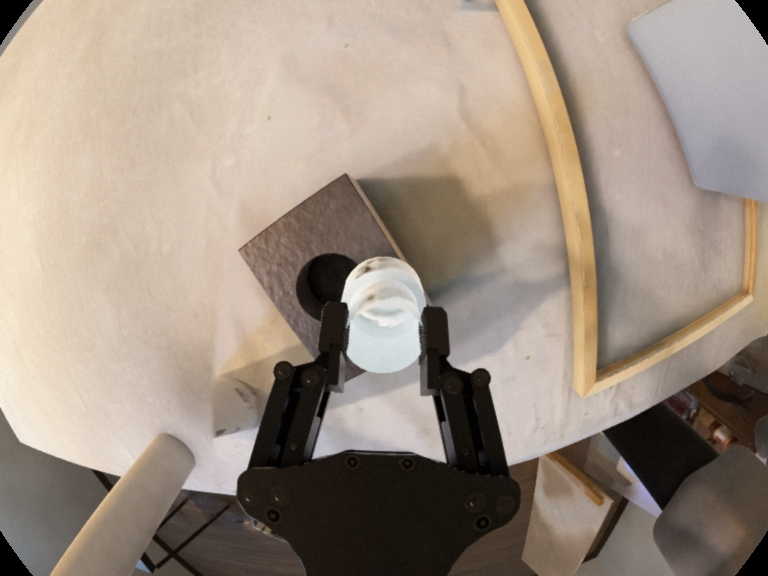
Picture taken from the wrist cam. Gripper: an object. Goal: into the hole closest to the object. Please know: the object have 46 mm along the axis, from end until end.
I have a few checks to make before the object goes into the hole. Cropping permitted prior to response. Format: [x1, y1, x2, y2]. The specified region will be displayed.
[200, 170, 520, 490]
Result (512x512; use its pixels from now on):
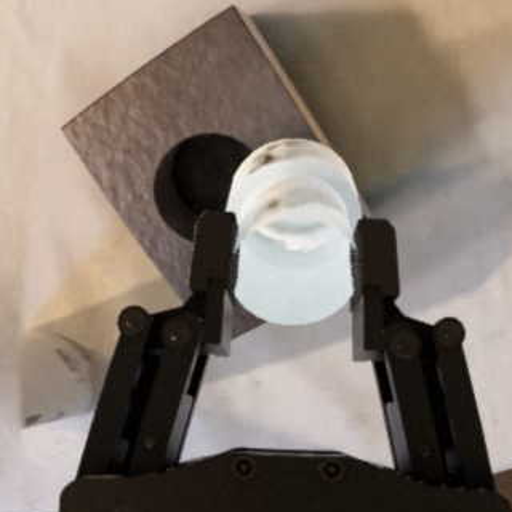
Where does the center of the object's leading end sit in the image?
[292, 194]
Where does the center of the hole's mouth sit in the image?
[209, 190]
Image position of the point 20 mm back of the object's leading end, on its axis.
[292, 224]
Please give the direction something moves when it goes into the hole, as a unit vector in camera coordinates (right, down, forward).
[0.01, -0.27, 0.96]
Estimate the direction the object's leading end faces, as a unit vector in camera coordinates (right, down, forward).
[0.00, -0.41, 0.91]
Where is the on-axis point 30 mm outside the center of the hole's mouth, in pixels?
[191, 220]
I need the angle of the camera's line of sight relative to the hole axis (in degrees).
19
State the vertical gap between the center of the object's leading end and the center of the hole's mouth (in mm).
10.5
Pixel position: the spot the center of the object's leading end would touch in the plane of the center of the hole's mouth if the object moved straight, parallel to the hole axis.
[293, 185]
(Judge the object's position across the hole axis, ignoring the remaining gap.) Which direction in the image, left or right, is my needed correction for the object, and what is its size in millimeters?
Left, 25.5 mm
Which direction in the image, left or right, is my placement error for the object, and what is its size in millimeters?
Right, 25.5 mm
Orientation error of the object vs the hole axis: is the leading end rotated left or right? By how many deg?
3 degrees left
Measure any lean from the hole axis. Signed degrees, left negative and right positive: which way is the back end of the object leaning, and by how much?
+3°
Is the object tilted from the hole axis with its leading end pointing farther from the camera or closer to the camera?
closer
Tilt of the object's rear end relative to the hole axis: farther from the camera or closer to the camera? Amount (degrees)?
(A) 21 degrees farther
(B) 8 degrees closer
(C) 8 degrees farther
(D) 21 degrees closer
C
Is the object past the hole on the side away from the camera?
No
